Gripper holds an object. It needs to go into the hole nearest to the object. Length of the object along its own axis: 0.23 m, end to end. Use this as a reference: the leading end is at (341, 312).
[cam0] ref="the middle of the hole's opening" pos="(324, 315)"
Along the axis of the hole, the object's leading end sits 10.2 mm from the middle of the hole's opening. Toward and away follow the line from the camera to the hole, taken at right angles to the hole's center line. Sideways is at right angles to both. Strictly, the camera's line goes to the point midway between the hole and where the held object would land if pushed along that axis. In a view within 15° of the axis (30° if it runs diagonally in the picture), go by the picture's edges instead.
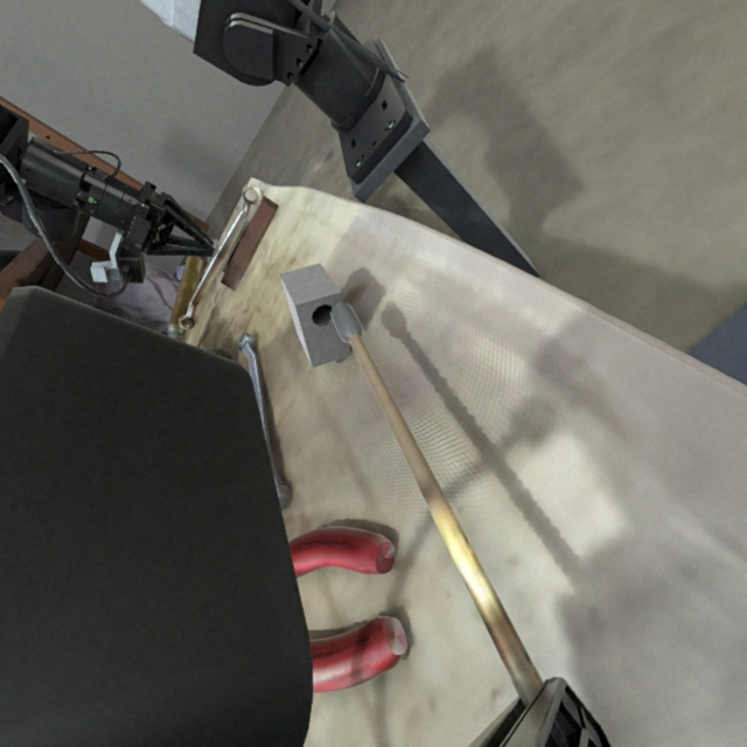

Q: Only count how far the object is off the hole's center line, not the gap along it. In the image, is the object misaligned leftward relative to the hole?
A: No
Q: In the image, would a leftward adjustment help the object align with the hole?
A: Yes
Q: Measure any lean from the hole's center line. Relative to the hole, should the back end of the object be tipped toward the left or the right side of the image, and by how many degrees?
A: Toward the right side, 4 degrees
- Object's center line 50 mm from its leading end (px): (367, 363)
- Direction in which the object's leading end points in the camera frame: [-0.32, -0.63, 0.70]
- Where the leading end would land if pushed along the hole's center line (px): (336, 304)
